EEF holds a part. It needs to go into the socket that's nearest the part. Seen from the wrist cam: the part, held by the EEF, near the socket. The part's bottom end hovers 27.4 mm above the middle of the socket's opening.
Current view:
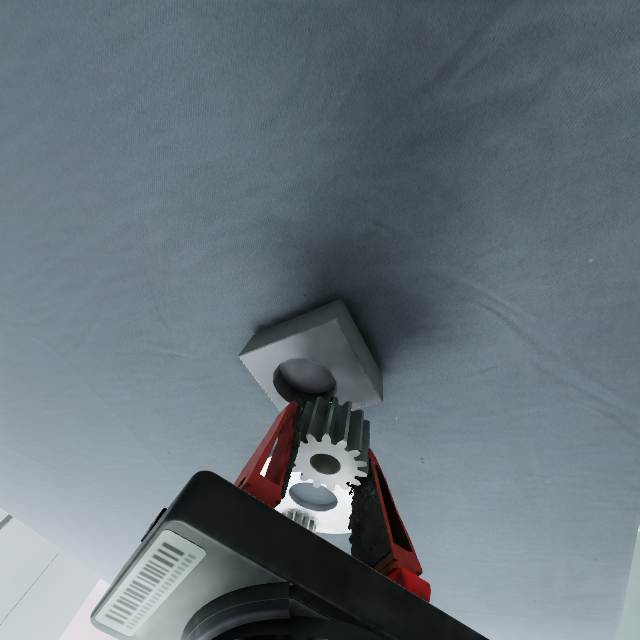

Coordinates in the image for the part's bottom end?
(332, 424)
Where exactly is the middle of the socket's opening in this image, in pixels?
(304, 384)
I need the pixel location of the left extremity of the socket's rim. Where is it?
(272, 376)
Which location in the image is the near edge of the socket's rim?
(309, 359)
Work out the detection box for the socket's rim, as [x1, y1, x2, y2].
[273, 358, 336, 408]
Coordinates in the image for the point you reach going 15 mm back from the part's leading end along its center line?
(328, 446)
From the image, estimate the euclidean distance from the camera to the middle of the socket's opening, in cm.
19.1 cm
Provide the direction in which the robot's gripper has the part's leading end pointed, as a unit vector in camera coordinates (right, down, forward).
[0.19, -0.46, 0.87]
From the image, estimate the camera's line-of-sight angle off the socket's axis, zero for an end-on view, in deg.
44
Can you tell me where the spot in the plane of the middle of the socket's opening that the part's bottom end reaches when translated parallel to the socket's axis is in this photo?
(338, 390)
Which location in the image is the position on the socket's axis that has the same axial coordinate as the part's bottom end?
(293, 416)
